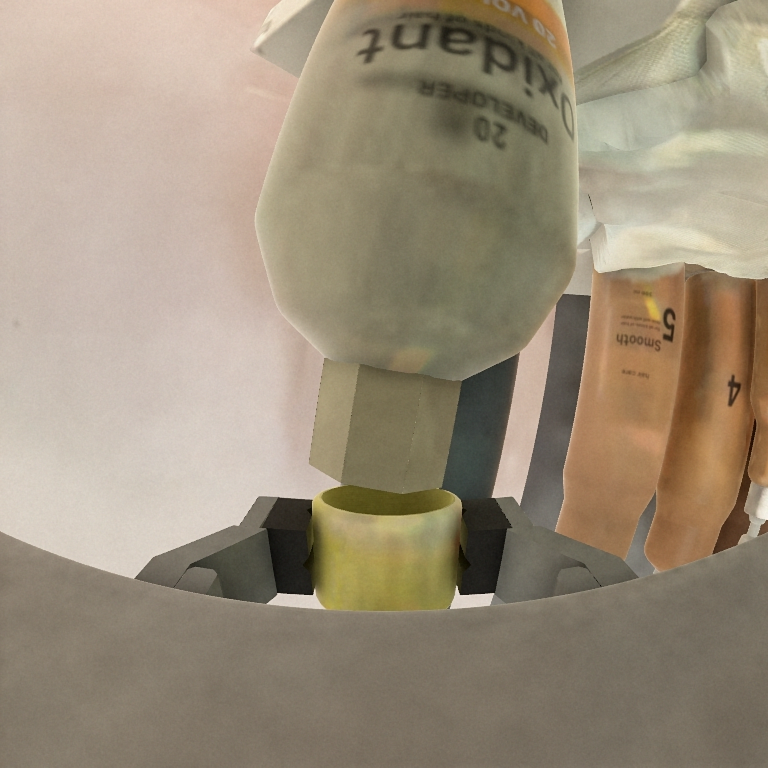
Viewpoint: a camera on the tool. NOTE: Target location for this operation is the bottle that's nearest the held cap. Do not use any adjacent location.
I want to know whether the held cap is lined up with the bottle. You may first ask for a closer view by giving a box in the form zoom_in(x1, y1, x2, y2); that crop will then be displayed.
zoom_in(270, 320, 560, 610)
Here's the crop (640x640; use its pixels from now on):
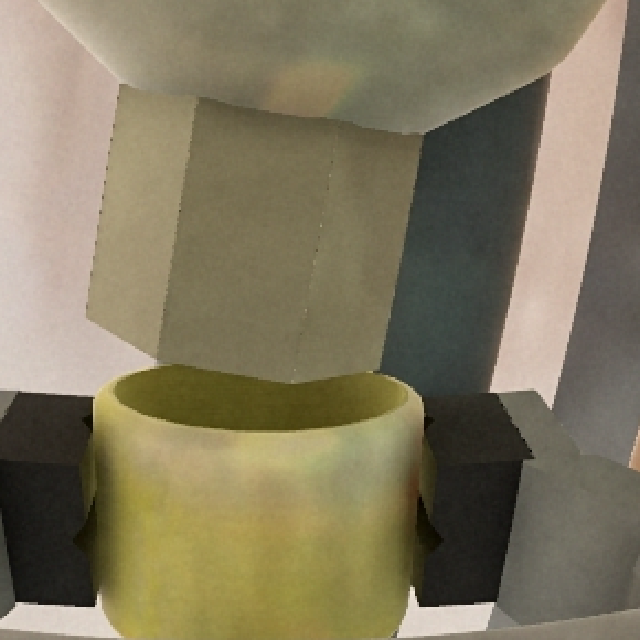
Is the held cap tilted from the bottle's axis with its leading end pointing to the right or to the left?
left
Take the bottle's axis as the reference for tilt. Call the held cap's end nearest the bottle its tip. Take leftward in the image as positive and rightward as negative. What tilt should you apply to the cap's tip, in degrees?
-8.8°
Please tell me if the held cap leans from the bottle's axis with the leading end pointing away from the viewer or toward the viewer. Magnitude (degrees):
away, 5.3°
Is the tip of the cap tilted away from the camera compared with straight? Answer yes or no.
yes
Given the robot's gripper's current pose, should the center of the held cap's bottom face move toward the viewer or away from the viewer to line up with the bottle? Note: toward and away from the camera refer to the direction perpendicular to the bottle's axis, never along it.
toward
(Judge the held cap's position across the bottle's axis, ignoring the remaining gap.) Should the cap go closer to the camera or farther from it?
Closer
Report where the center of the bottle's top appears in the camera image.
[235, 329]
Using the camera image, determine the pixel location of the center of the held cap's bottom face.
[258, 389]
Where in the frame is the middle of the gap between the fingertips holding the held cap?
[256, 447]
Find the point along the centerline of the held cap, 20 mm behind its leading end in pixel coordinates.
[255, 563]
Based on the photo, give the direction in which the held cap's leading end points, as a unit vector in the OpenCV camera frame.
[0.01, -1.00, 0.05]
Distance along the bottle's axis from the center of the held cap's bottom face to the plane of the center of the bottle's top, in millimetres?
7.5 mm
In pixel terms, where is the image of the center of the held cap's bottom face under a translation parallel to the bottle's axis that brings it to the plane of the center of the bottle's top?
[271, 320]
